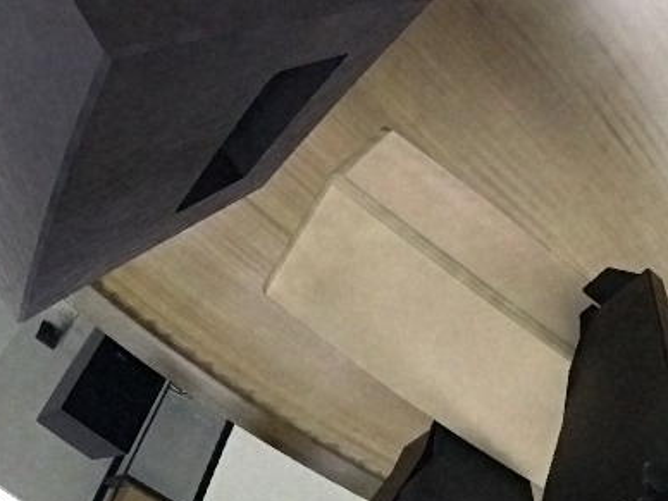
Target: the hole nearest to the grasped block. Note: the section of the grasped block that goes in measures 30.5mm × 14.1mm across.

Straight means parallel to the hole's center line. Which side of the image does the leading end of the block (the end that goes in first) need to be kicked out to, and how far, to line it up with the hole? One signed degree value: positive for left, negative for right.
-12.5°
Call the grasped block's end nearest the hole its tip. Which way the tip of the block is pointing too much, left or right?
It points too much to the left.
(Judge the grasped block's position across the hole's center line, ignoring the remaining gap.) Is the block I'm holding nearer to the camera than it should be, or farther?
It's nearer than it should be.
